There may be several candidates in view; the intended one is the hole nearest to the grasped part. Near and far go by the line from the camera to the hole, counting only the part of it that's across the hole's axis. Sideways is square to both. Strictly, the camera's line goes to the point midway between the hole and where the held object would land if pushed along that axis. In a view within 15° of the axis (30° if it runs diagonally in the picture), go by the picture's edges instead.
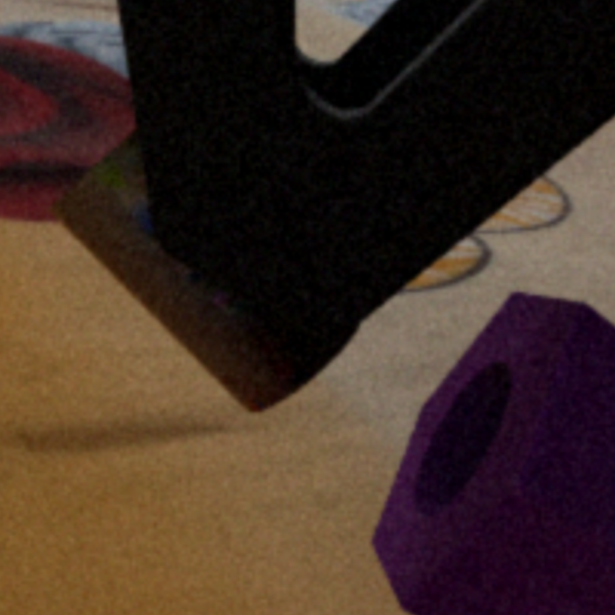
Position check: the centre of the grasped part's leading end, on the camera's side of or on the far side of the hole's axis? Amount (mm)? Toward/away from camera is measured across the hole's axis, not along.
3.4 mm to the far side

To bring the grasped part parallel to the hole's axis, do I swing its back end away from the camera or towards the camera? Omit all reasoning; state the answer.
Away

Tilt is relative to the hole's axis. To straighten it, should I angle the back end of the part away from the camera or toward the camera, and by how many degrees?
Away from the camera, 7 degrees

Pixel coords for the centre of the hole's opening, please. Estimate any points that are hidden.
(459, 439)

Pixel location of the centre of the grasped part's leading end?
(303, 358)

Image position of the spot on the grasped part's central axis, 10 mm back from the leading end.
(220, 264)

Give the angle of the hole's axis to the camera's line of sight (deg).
72

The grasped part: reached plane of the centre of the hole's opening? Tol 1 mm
No

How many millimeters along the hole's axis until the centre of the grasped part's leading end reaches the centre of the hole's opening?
16.0 mm

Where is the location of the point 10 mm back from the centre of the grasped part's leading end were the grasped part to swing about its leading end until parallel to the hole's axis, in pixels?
(196, 294)

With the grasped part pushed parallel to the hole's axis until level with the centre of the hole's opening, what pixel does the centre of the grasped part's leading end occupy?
(445, 443)
